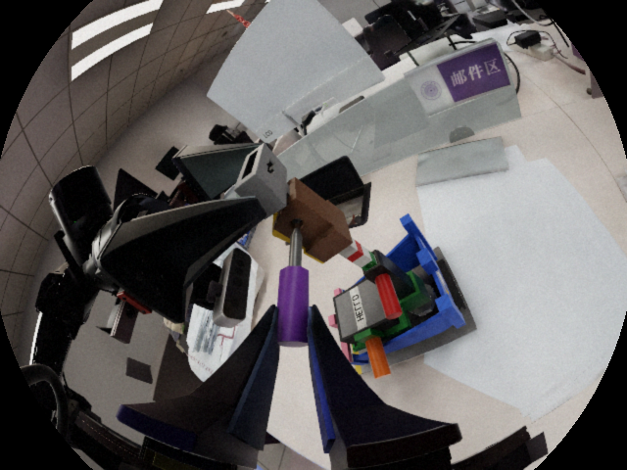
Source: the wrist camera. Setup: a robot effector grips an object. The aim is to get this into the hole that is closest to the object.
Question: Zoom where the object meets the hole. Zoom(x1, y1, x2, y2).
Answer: zoom(250, 190, 350, 290)
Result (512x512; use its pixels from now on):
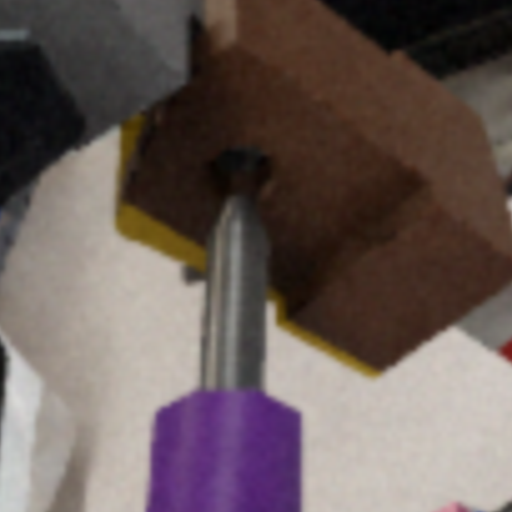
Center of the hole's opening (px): (240, 174)
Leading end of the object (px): (239, 203)
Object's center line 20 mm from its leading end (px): (233, 344)
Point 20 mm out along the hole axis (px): (248, 300)
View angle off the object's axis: 50°
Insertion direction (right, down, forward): [-0.10, -0.69, 0.72]
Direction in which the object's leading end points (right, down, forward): [-0.01, -0.78, 0.63]
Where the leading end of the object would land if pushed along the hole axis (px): (239, 196)
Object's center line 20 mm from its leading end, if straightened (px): (247, 330)
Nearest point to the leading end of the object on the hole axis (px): (241, 181)

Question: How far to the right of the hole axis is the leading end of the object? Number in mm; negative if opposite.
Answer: -0.3

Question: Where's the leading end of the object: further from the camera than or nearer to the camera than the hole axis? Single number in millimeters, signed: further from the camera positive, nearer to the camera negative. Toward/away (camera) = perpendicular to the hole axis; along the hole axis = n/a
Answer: +3.5

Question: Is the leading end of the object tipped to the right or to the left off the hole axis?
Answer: Right

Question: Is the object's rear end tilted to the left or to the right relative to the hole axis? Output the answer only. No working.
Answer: Left

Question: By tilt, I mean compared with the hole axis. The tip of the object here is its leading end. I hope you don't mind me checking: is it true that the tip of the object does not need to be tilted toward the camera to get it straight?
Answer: Yes

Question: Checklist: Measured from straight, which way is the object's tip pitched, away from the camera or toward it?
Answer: The tip is pitched 7° toward the camera.
